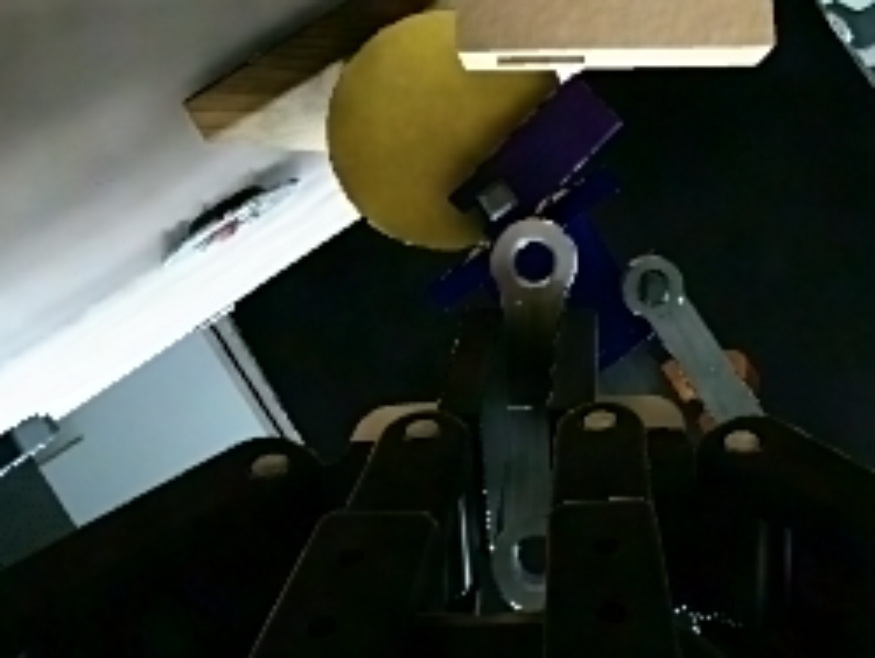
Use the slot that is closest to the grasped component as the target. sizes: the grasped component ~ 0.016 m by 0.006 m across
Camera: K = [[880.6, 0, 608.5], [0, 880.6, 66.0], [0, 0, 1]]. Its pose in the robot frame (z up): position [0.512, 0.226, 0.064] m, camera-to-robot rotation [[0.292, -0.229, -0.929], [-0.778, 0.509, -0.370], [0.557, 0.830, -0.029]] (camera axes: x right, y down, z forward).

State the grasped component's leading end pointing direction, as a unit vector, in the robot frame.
[0.03, -0.55, -0.84]
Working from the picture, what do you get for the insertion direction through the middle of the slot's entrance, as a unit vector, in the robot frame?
[0.00, -0.56, -0.83]
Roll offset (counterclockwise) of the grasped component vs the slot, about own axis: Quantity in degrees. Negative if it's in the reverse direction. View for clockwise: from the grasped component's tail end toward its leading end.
4
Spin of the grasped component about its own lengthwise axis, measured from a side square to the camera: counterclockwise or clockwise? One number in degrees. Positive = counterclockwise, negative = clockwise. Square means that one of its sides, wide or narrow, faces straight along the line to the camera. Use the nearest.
5
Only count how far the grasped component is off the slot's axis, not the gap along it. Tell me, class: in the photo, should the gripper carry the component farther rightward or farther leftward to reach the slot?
It should carry it farther rightward.
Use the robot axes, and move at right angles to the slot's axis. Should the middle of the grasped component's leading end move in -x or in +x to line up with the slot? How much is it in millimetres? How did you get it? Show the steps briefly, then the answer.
Move right ≈ 1.5 mm, along [0.22, -0.81, 0.54]
Move away from the camera ≈ -3.7 mm, along [-0.98, -0.18, 0.12]
x: 1.5 × 0.22 + -3.7 × -0.98 = 4.0 mm
Final answer: 4.0 mm +x
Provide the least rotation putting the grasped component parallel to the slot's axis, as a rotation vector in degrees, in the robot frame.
[0, 2, -1]
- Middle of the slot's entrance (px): (540, 60)
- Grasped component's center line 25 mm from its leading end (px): (535, 355)
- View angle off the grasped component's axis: 88°
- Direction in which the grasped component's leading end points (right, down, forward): [-0.03, -0.98, 0.20]
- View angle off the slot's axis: 76°
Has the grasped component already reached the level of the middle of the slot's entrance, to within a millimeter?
No
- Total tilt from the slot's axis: 2°
